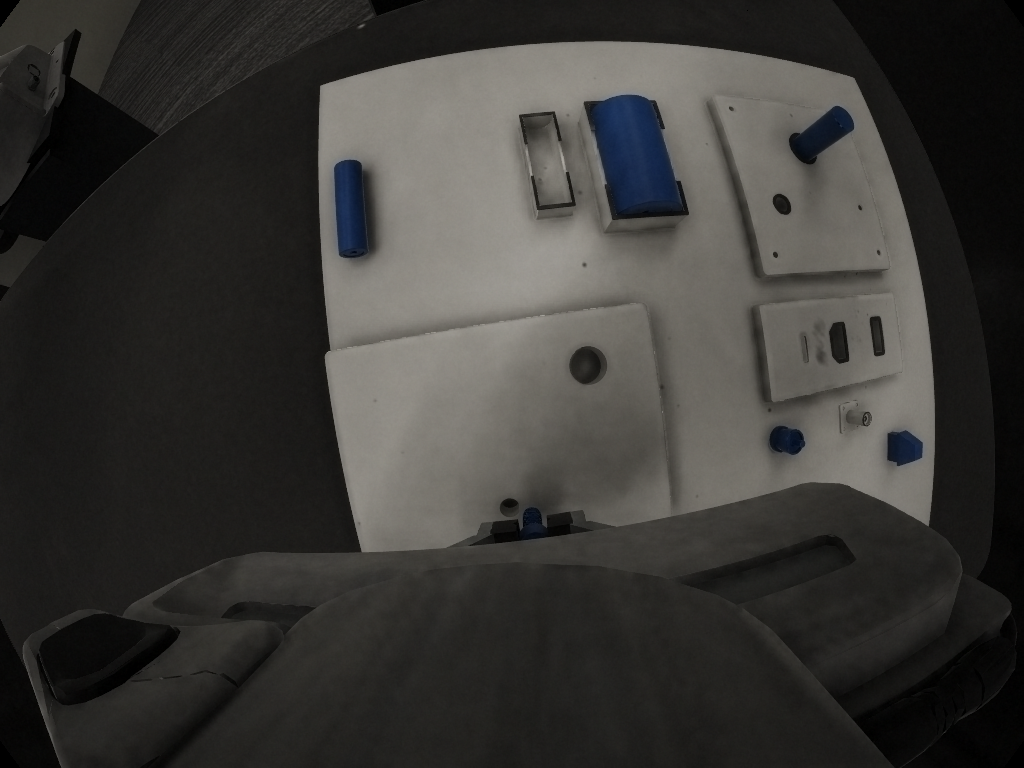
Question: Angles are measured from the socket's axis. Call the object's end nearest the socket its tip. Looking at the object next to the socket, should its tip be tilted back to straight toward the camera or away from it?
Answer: Its tip should be tilted back away from the camera.

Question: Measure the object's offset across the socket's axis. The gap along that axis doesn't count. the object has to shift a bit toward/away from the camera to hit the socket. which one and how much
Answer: toward, 2.6 mm

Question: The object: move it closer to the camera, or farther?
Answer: Closer

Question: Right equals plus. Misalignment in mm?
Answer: 9.6 mm

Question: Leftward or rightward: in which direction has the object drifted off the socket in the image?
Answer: Rightward
